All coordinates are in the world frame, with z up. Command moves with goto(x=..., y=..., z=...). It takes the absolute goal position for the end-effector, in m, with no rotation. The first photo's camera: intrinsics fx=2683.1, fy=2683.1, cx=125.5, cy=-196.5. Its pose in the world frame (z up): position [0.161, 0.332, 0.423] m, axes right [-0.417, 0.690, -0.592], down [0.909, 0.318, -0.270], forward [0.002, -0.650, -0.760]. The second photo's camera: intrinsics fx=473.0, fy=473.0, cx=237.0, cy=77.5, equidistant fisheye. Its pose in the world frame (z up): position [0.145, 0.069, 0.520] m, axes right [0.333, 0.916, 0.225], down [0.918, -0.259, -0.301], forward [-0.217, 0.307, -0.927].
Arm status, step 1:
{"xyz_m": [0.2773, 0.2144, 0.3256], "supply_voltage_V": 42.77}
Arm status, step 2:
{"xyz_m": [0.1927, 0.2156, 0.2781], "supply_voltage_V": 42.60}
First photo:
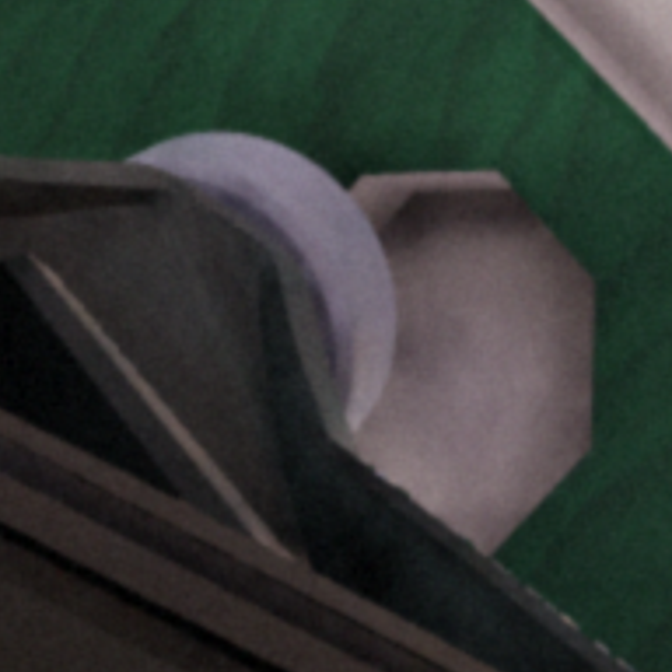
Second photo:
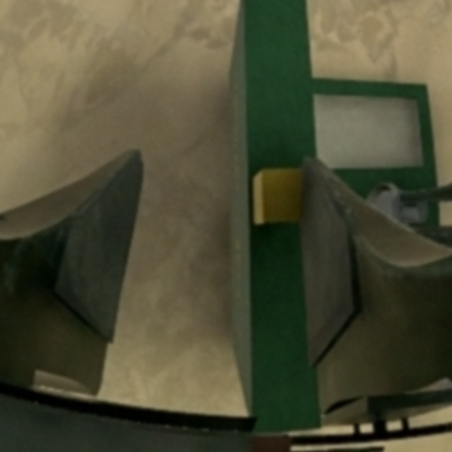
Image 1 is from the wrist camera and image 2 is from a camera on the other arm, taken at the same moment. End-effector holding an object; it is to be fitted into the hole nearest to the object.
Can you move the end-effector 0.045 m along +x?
goto(x=0.2377, y=0.2156, z=0.2781)
